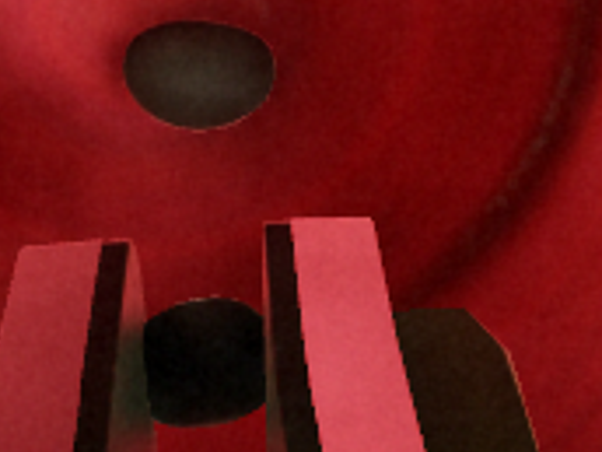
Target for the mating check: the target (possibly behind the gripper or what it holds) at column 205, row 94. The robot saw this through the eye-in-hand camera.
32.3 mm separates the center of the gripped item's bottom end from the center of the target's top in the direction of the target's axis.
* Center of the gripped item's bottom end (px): (202, 342)
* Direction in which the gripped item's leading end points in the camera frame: [-0.14, -0.67, 0.73]
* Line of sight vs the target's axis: 25°
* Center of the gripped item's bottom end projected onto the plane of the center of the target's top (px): (176, 121)
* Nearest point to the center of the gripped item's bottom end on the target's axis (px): (238, 309)

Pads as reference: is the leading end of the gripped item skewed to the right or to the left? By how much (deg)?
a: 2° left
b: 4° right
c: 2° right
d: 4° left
d

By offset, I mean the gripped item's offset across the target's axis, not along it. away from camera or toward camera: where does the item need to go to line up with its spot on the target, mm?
toward camera, 2 mm

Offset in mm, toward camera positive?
-2 mm
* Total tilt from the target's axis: 9°
